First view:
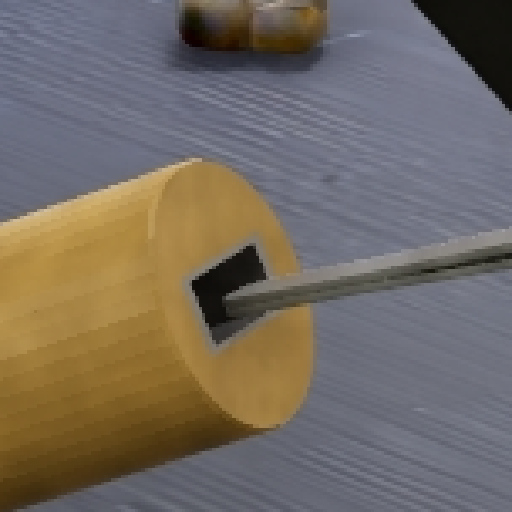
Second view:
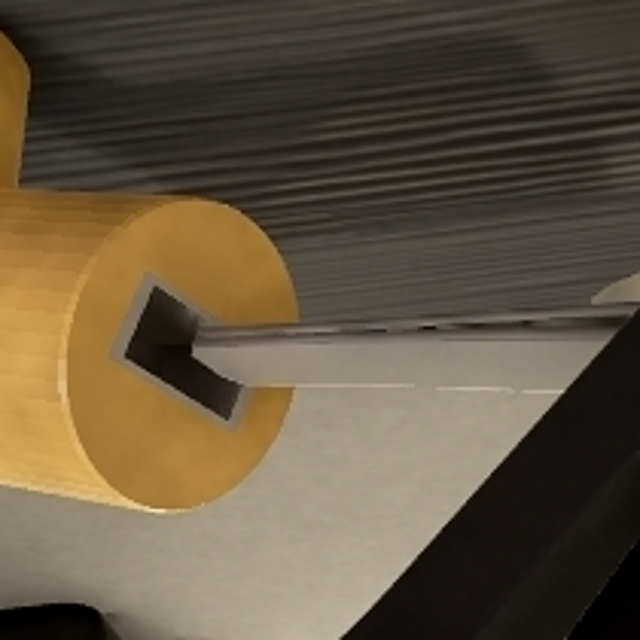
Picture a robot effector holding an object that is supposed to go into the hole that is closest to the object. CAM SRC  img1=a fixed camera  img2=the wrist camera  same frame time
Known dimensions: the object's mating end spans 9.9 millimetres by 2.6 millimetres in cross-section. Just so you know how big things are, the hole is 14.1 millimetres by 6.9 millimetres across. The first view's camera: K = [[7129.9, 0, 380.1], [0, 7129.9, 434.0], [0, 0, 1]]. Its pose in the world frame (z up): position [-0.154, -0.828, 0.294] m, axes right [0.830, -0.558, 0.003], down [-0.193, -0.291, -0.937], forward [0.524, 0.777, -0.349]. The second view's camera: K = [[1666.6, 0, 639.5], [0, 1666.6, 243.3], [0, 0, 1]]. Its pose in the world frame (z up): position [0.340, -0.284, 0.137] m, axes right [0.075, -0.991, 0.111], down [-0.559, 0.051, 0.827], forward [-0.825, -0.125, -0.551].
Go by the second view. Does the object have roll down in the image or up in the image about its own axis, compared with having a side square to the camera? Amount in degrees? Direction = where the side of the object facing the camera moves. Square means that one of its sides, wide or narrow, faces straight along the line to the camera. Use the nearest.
up, 27 degrees

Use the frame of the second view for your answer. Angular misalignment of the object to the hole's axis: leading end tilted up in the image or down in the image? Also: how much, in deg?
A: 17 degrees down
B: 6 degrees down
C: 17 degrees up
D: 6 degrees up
B

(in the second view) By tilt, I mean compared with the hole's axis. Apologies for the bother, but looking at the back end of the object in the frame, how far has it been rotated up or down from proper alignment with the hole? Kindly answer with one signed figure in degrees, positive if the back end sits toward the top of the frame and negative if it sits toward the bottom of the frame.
+6°

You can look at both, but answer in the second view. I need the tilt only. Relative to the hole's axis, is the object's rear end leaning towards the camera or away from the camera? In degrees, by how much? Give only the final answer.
away, 3 degrees

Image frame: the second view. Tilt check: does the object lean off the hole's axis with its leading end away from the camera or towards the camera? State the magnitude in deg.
towards, 3 degrees

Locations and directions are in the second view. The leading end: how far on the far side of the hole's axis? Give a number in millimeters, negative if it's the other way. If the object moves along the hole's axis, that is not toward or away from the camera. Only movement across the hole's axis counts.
+2
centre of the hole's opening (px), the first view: (234, 293)
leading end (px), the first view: (235, 301)
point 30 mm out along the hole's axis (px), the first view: (485, 212)
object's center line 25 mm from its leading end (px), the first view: (451, 259)
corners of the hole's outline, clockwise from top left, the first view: (189, 282), (253, 242), (278, 305), (215, 346)
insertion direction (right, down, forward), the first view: [-0.82, 0.26, 0.50]
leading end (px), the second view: (210, 356)
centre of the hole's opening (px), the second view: (192, 354)
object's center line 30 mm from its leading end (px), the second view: (491, 352)
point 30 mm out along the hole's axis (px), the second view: (460, 384)
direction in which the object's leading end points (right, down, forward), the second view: [-0.88, 0.04, 0.47]
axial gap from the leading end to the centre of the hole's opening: 1 mm
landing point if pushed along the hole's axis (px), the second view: (205, 356)
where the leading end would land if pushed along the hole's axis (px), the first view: (230, 303)
